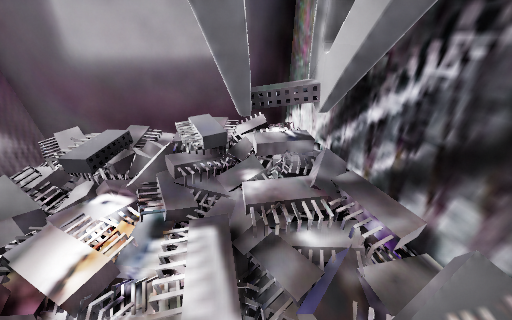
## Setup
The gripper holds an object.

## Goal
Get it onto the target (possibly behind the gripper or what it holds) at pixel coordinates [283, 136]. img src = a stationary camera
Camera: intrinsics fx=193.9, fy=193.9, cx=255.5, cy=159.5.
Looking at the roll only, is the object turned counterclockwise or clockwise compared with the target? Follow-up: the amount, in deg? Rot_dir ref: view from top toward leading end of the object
Clockwise, 18°
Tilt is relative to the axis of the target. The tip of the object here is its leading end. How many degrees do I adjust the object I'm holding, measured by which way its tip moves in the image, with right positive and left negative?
-9°
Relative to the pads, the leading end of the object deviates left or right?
Right
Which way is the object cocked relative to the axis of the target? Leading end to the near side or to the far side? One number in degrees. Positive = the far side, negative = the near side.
-1
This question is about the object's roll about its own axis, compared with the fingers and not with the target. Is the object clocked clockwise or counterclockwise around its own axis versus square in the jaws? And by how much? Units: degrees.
Clockwise, 12°
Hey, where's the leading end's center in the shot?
[284, 99]
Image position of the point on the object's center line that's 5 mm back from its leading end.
[283, 83]
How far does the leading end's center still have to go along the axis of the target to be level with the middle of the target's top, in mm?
12.9 mm
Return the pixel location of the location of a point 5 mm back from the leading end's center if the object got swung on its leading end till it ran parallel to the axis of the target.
[285, 83]
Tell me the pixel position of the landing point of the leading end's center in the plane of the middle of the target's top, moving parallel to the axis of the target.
[281, 136]
